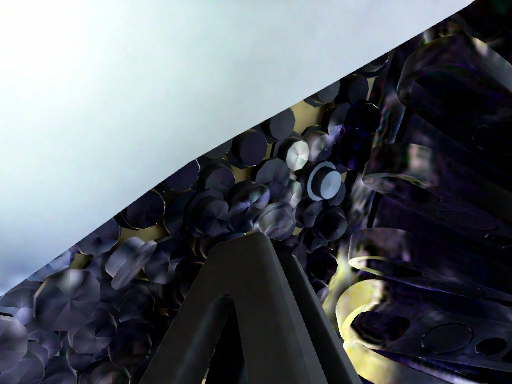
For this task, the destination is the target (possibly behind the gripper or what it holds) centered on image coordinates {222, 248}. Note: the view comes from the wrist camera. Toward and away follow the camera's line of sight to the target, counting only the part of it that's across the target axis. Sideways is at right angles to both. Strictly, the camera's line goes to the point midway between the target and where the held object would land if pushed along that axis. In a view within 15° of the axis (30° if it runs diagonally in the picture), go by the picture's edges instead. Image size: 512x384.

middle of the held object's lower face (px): (229, 253)
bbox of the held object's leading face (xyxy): [207, 230, 250, 275]
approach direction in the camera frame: [-0.59, -0.33, 0.73]
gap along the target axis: 7 mm
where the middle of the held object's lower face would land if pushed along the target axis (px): (215, 241)
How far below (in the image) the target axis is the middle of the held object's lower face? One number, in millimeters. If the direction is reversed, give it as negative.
0
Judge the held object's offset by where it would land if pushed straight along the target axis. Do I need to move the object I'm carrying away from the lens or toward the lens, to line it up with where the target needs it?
I need to move it away from the lens.
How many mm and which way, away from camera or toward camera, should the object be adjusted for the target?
4 mm away from the camera.
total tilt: 2°
